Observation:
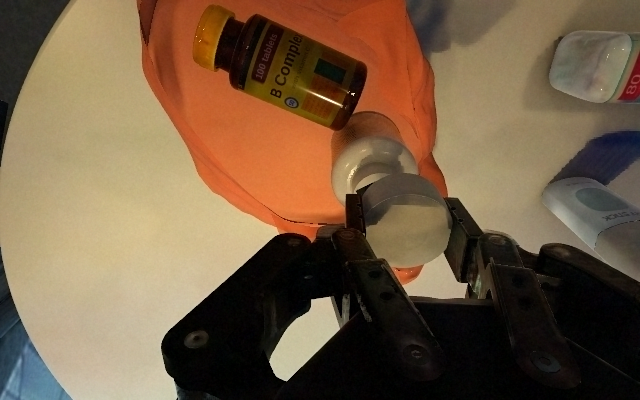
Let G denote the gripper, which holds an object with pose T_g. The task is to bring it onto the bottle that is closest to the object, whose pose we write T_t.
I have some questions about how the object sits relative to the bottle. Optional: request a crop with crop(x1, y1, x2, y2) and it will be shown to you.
crop(260, 40, 500, 280)
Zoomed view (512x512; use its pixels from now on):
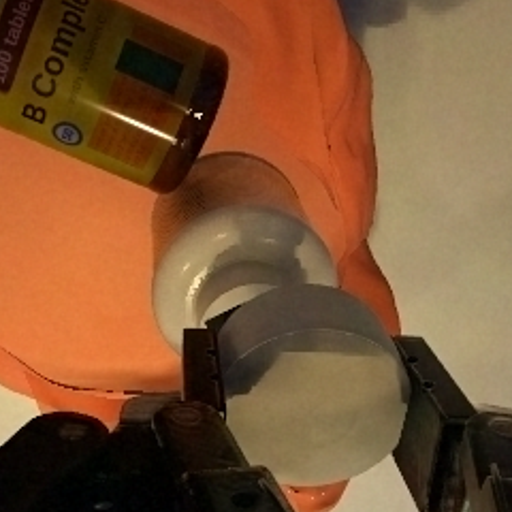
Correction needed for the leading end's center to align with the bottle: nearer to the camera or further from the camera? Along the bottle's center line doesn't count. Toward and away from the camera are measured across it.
Further
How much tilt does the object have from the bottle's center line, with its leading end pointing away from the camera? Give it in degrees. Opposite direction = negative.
-3.6
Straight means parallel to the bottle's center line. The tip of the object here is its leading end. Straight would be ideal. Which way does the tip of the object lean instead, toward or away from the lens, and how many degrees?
Toward the lens, 3.6°
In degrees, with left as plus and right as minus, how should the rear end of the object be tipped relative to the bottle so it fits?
-4.1°
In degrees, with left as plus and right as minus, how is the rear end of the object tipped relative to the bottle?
+4.1°
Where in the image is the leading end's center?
[299, 360]
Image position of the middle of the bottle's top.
[254, 335]
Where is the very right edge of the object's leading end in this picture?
[388, 338]
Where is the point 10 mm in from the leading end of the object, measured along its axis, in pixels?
[305, 387]
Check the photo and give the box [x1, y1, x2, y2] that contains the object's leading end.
[212, 284, 389, 428]
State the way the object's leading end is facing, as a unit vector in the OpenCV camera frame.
[0.06, -0.54, 0.84]
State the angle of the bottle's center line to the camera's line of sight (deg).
28.9
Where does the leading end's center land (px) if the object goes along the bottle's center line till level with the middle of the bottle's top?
[271, 282]
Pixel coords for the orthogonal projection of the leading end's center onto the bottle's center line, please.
[277, 421]
